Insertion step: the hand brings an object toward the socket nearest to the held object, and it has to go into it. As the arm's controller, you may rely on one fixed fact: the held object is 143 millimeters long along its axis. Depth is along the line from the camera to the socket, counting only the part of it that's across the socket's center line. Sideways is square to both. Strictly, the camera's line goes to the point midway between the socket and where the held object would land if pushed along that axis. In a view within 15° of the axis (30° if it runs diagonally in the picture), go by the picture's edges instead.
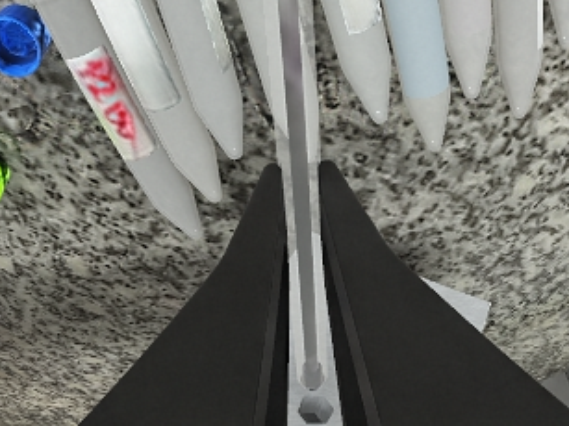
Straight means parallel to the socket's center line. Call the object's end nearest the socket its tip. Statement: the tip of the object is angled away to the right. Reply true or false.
true
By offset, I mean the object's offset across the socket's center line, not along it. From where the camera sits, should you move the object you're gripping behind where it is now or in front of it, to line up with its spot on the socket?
In front
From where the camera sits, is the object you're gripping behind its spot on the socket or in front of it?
Behind
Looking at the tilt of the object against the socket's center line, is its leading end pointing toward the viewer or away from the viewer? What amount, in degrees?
toward, 1°
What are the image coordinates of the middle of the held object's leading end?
(312, 382)
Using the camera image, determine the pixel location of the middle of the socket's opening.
(315, 409)
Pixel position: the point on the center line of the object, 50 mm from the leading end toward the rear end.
(305, 267)
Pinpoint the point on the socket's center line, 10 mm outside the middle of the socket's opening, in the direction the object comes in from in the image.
(321, 396)
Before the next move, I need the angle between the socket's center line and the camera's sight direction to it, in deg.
25°
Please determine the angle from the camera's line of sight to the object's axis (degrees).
31°
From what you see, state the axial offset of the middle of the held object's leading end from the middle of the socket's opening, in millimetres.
13.9 mm
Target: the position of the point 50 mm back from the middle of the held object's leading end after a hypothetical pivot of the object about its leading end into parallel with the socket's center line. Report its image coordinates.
(352, 283)
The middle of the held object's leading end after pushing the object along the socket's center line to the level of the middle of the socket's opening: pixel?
(304, 400)
